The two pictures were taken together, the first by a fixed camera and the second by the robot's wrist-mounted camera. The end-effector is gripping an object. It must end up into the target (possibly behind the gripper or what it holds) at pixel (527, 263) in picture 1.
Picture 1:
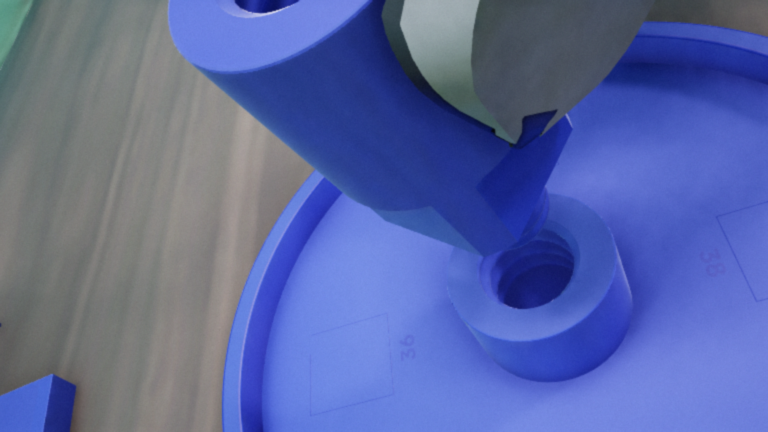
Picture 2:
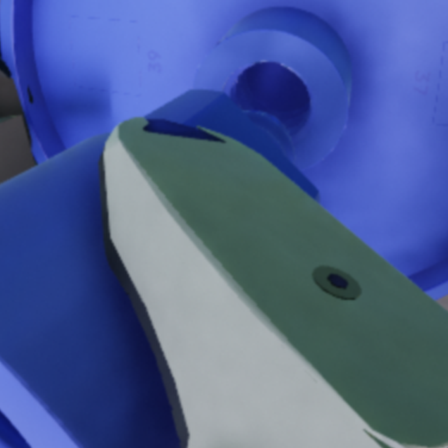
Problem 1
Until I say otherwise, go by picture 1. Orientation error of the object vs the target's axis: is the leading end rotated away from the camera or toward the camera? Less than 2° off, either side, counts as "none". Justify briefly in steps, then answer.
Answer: Leading end at (511, 217)
50 mm back along its center line: (418, 102)
If it were straight, that would be at (435, 66)
The difference has a component of 21.1 px toward the camera
At about 3.51 px/mm, that's 21.1 / 3.51 = 6.0 mm
Its back end leans asin(6.0 / 50) = 7° that way, so its leading end points away from the camera
Answer: away

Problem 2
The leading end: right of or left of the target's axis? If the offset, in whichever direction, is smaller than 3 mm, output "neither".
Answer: neither
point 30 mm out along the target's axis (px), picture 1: (491, 194)
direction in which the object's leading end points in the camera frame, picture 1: [0.47, 0.42, 0.78]
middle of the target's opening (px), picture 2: (265, 107)
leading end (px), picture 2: (257, 142)
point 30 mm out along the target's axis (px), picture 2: (238, 163)
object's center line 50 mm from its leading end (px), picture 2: (147, 254)
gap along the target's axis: 17.7 mm
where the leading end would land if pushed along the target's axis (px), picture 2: (272, 111)
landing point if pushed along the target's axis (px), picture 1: (530, 256)

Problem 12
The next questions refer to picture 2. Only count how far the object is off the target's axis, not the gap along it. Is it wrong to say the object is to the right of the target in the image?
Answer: No

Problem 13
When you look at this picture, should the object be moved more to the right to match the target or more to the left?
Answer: left
